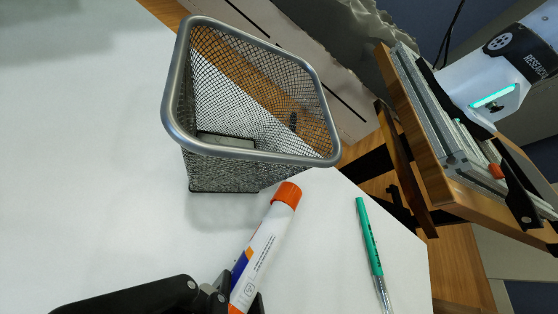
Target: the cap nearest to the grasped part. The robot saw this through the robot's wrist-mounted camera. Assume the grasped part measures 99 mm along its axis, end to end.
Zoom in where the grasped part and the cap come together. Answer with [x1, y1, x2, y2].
[210, 164, 360, 314]
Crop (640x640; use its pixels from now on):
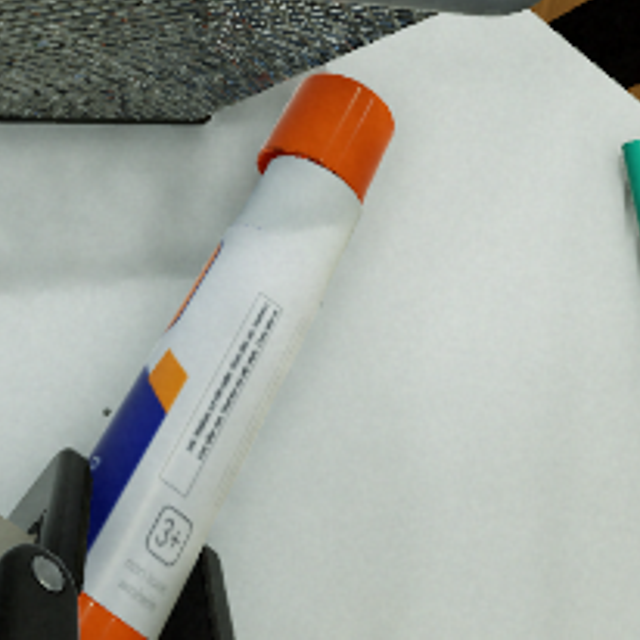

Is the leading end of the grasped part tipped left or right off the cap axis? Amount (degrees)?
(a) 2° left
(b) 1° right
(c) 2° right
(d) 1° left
c

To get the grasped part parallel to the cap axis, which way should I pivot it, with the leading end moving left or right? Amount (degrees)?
2° left

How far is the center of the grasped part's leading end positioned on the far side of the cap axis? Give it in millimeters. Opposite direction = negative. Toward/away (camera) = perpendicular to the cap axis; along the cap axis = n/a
-0.6

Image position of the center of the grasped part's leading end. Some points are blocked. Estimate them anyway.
(314, 190)

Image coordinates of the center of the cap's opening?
(306, 185)

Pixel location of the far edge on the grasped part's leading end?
(303, 210)

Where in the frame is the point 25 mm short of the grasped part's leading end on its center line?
(262, 284)

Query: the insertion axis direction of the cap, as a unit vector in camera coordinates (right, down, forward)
[0.44, -0.64, 0.64]

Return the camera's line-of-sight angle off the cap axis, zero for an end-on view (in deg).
64

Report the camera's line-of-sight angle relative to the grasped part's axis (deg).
64

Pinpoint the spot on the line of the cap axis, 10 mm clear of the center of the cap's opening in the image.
(287, 220)

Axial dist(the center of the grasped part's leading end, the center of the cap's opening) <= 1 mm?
Yes

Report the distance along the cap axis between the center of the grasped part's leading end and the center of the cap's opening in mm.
0.6 mm

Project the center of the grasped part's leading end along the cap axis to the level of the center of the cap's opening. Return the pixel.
(315, 188)

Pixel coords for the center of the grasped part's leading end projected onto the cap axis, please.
(305, 187)
